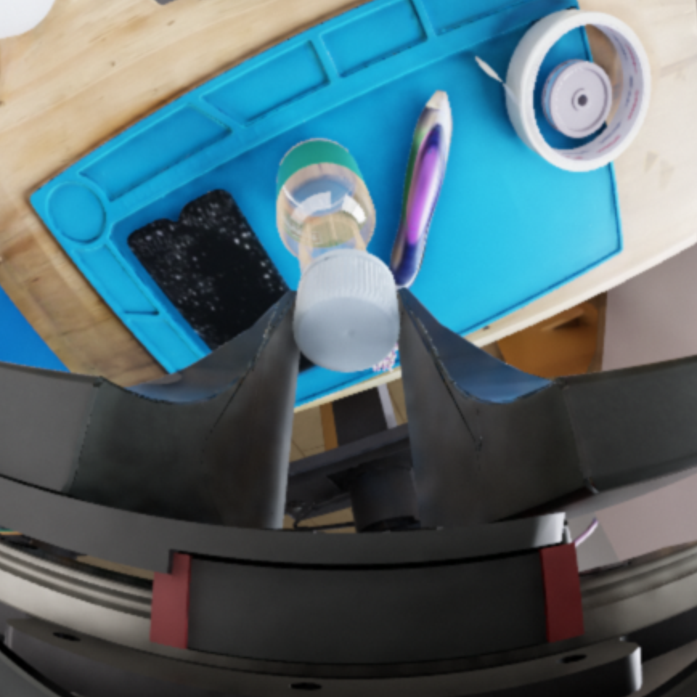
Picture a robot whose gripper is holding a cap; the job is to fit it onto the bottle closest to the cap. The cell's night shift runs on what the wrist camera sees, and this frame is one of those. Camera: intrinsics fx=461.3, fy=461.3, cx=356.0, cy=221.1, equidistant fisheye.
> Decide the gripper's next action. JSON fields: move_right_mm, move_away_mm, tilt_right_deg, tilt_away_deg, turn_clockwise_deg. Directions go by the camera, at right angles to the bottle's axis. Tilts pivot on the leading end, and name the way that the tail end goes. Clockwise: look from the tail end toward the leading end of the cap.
{"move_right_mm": -2.1, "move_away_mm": 4.7, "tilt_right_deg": 8, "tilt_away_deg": 3, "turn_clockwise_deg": 0}
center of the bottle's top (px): (336, 269)
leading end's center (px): (346, 290)
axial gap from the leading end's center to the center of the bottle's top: 21 mm
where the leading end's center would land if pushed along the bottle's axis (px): (339, 257)
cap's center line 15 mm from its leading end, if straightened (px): (353, 319)
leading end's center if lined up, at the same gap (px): (343, 302)
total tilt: 8 degrees
